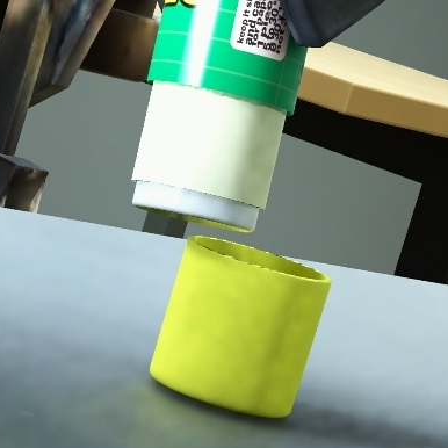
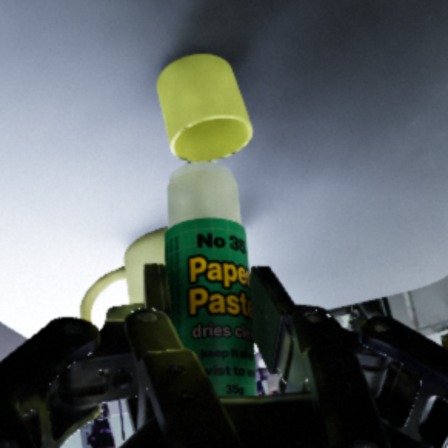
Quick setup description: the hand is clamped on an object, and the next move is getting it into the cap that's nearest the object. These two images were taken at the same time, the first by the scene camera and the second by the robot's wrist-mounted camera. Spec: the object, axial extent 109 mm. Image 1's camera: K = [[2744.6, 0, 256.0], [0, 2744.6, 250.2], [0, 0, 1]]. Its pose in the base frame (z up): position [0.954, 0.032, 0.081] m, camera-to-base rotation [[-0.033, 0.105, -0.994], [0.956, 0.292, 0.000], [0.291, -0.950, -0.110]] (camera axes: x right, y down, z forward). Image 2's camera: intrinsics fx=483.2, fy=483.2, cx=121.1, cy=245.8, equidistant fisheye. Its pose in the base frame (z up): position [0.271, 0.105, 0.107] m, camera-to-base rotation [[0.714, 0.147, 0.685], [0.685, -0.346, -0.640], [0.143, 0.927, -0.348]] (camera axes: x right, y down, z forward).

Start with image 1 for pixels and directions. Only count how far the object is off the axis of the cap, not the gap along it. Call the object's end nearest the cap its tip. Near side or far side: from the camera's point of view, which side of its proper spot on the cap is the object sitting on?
Near side

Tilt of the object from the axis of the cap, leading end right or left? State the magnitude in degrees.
Right, 4°

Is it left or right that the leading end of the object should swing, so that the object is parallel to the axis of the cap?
Left

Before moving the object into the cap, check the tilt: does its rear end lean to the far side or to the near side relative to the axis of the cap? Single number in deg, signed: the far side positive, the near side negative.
9

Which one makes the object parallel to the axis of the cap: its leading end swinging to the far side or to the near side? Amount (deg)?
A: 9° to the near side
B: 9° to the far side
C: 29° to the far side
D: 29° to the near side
B
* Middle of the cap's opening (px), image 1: [260, 258]
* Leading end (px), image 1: [192, 219]
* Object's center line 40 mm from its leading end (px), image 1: [236, 23]
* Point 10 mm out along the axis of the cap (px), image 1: [274, 211]
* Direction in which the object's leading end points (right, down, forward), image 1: [-0.22, 0.97, -0.04]
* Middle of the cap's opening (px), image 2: [212, 140]
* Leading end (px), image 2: [201, 177]
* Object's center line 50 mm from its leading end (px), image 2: [208, 303]
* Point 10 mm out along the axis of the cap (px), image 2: [218, 164]
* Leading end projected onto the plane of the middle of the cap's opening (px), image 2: [198, 167]
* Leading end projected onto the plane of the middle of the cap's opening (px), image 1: [185, 242]

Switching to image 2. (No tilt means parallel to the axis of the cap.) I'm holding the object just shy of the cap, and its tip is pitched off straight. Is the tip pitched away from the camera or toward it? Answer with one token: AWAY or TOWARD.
AWAY

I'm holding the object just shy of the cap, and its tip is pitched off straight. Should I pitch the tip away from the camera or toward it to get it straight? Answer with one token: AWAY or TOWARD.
TOWARD
